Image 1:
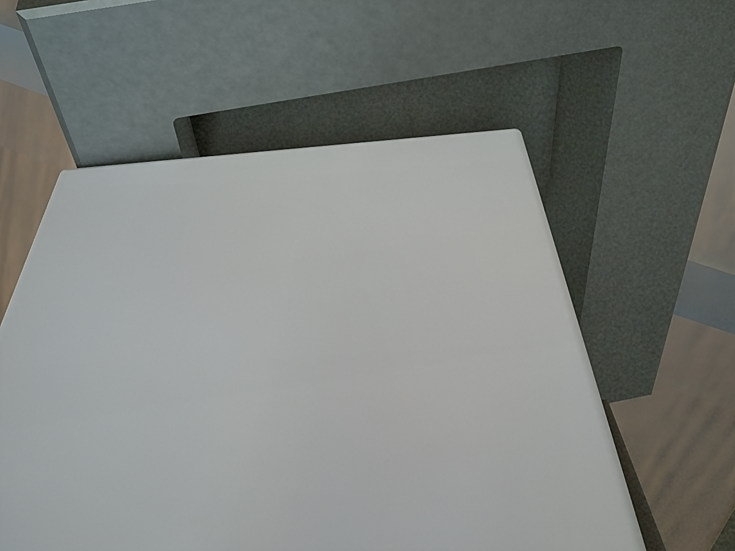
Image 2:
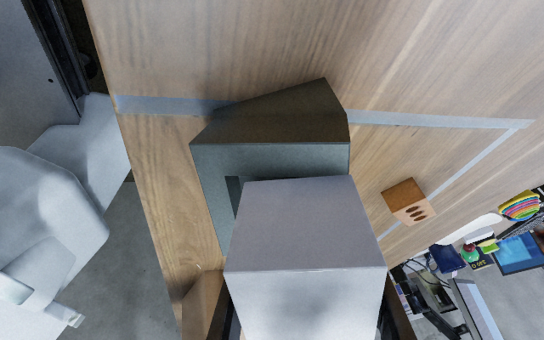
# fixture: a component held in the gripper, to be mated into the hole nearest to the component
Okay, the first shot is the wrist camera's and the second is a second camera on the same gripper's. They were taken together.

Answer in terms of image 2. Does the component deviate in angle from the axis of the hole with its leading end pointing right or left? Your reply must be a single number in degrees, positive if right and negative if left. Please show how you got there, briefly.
Leading end at [299, 217]
50 mm back along its center line: [304, 285]
If it were straight, that would be at [290, 284]
The difference has a component of 14.4 px right
At about 1.98 px/mm, that's 14.4 / 1.98 = 7.3 mm
Its tail end leans asin(7.3 / 50) = 8° that way, so its leading end points left
Final answer: -8
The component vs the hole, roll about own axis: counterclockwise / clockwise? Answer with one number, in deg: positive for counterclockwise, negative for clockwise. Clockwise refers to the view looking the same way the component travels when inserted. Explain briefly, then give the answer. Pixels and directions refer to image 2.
Across its leading end, its midline runs from [252, 220] to [349, 214]
Matched to the hole, that would run from [252, 219] to [349, 215]
So it's rolled about 1° counterclockwise
Final answer: 1
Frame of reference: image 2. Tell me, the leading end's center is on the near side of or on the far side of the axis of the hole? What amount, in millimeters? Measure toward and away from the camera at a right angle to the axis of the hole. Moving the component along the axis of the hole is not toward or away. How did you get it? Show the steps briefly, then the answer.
Image 2: leading end at [299, 217], hole at [276, 215]
Image 1: leading end at [317, 308], hole at [411, 251]
Let g be the gap along the axis, d the offset away from image 2's camera, and s the offset to the right in image 2
s ≈ 16.1 mm
In image 2 it looks -2.5 mm out along the axis: 0.69 g + 0.72 d - 0.05 s = -2.5
In image 1 it looks 4.1 mm out along the axis: 0.69 g - 0.66 d - 0.3 s = 4.1
Solving: g = 5.6 mm, d = -7.7 mm
Final answer: 7.7 mm to the near side
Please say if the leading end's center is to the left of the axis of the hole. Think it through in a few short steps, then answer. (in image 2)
Leading end at [299, 217], hole at [276, 215]
Gap along the axis ≈ 5.5 mm
Pushed straight in, it lands at [300, 212]
Its miss has a component of 23.0 px right
Scale that way ≈ 1.43 px/mm
Offset = 23.0 / 1.43 = 16.1 mm
Final answer: no
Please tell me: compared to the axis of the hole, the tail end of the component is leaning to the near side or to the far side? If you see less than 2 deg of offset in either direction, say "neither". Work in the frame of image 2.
neither
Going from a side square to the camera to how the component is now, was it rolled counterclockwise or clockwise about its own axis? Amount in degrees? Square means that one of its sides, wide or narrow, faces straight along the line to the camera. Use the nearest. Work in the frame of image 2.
1 deg counterclockwise
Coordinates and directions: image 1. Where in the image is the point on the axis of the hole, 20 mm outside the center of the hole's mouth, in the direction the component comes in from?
[439, 336]
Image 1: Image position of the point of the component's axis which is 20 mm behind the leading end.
[316, 403]
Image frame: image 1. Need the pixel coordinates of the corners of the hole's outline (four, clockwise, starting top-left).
[171, 118], [623, 45], [577, 342], [251, 405]
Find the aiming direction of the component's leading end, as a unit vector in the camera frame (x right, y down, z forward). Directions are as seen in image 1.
[-0.03, -0.69, 0.73]
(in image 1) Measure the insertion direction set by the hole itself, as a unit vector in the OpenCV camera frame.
[-0.18, -0.68, 0.71]
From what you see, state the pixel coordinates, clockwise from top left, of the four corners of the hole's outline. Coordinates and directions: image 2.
[224, 175], [323, 177], [323, 250], [240, 243]
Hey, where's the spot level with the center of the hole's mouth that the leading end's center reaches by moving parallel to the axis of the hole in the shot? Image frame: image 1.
[312, 285]
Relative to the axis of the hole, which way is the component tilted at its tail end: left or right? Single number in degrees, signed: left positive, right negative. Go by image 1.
8
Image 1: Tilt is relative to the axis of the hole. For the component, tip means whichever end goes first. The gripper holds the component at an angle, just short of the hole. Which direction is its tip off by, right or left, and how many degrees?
Right, 8 degrees
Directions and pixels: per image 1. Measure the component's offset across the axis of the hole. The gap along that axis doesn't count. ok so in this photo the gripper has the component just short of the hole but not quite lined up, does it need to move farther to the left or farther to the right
farther to the right
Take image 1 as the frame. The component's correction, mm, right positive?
17.7 mm
